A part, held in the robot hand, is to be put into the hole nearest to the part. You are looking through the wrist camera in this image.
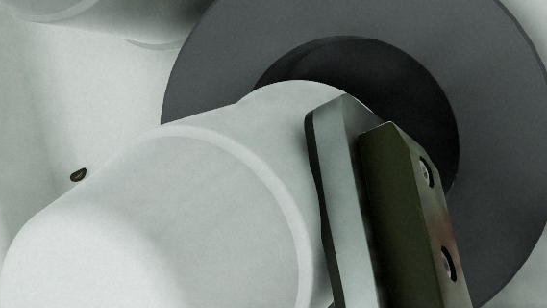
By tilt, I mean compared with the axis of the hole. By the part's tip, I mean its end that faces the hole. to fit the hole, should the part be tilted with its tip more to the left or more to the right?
left
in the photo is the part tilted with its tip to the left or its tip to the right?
right
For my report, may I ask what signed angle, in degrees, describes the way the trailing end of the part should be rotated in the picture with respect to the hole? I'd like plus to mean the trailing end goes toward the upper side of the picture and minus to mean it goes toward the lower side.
+5°
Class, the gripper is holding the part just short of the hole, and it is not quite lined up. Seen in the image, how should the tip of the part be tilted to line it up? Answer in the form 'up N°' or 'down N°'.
down 5°
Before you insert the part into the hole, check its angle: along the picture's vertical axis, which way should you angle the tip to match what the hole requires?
Down
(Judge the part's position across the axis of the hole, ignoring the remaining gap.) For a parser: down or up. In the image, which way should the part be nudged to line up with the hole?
up
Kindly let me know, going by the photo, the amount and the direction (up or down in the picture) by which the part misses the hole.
Down, 7.4 mm
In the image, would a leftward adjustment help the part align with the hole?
No
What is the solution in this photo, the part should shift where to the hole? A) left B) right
B
